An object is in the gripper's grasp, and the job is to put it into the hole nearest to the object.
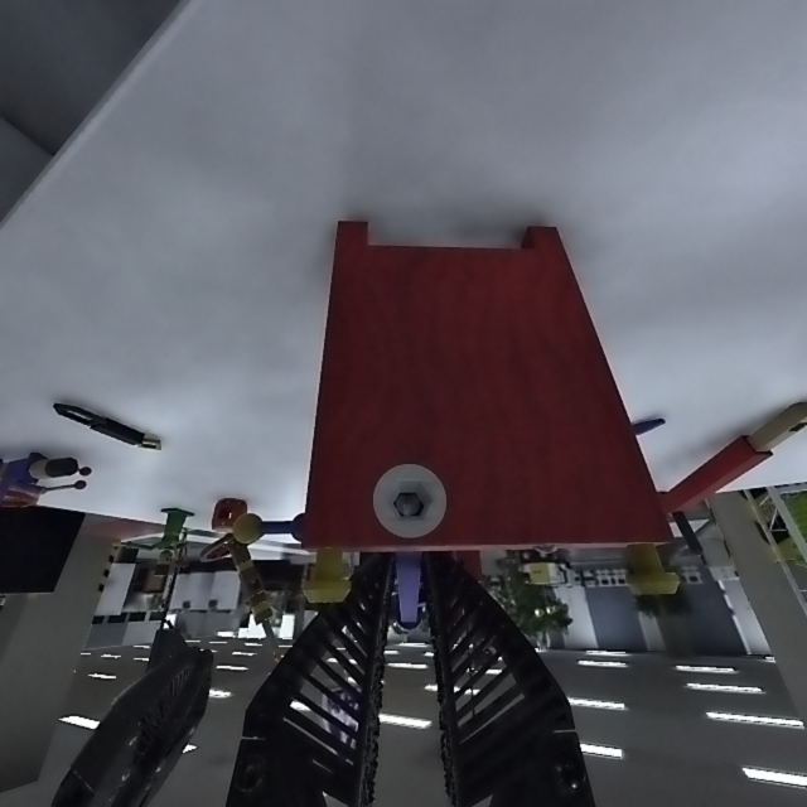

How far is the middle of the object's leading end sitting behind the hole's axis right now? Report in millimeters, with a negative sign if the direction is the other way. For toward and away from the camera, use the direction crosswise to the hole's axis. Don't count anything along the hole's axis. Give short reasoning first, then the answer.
Leading end at (407, 488), hole at (407, 507)
Gap along the axis ≈ 1.4 mm
Pushed straight in, it lands at (408, 487)
Its miss has a component of 20.2 px away from the viewer
Scale that way ≈ 4.4 px/mm
Offset = 20.2 / 4.4 = 4.6 mm
Answer: +4.6
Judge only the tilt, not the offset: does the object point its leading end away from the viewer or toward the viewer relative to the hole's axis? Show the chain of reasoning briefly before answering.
Leading end at (407, 488)
50 mm back along its center line: (408, 558)
If it were straight, that would be at (400, 528)
The difference has a component of 27.2 px toward the viewer
At about 3.04 px/mm, that's 27.2 / 3.04 = 8.9 mm
Its rear end leans asin(8.9 / 50) = 10° that way, so its leading end points away from the viewer
Answer: away
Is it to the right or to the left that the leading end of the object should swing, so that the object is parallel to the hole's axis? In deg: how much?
6° right
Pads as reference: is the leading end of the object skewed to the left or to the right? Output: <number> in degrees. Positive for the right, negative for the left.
0
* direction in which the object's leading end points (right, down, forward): [-0.01, -0.66, -0.75]
